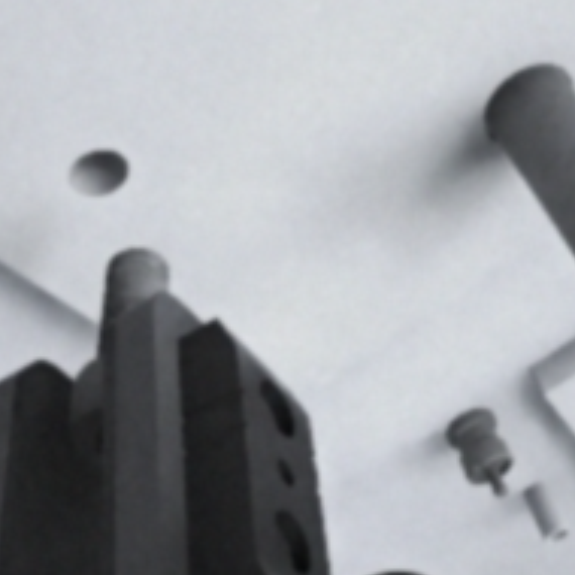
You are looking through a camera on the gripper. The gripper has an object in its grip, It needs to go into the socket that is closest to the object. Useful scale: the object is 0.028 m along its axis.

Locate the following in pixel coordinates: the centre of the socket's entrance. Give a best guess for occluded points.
(98, 174)

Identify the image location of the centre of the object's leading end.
(138, 270)

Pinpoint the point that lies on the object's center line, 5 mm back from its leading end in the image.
(135, 297)

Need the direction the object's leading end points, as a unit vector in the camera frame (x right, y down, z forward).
[0.11, -0.76, 0.64]

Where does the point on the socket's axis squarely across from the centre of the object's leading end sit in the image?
(140, 299)

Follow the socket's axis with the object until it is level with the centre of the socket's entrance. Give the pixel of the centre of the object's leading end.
(95, 146)

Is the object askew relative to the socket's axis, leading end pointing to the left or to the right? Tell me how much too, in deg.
16° right

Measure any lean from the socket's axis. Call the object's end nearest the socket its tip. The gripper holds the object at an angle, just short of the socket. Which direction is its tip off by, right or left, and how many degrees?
Right, 16 degrees

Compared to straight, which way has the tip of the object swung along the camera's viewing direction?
Away from the camera

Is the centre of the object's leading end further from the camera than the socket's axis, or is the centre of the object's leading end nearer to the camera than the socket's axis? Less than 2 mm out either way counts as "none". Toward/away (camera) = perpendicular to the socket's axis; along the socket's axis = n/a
nearer
